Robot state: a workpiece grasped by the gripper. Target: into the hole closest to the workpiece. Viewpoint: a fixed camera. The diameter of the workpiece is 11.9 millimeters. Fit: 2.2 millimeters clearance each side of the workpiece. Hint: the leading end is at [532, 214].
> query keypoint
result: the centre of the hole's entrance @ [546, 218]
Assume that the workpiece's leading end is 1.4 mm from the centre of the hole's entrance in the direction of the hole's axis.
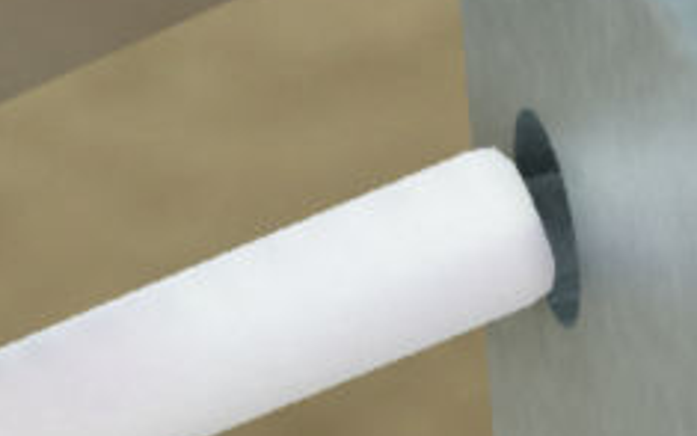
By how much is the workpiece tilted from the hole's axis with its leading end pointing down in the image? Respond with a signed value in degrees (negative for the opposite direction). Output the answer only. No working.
-11
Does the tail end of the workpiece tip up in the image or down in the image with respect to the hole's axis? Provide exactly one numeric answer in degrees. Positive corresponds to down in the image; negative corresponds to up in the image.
+11
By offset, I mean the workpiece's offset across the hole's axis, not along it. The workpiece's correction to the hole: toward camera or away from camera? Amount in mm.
Away from camera, 1.8 mm.
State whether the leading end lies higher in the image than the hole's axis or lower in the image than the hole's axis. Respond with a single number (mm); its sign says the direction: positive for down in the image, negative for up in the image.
-0.5
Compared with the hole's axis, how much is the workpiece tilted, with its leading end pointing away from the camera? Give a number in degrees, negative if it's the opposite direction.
-7
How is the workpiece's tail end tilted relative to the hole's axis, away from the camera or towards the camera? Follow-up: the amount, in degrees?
Away, 7°
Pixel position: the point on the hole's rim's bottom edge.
[569, 330]
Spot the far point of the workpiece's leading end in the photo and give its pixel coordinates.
[525, 213]
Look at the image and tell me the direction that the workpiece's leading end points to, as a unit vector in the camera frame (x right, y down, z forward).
[0.92, -0.38, 0.03]
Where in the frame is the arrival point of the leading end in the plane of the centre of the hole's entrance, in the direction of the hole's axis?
[550, 210]
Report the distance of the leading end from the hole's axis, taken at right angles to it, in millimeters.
1.9 mm
